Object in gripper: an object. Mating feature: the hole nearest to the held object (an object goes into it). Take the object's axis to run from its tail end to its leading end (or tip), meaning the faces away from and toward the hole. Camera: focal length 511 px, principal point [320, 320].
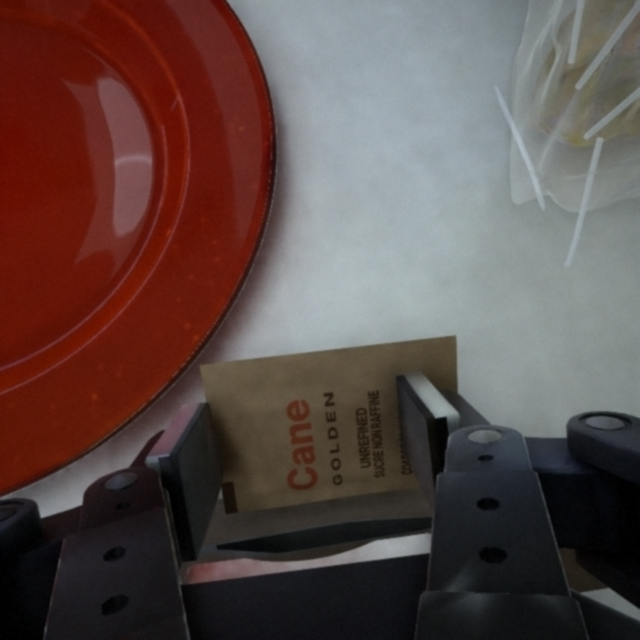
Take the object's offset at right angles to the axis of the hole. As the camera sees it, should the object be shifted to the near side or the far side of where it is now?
the near side

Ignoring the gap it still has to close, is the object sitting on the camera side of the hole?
No

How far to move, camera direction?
7 mm toward the camera.
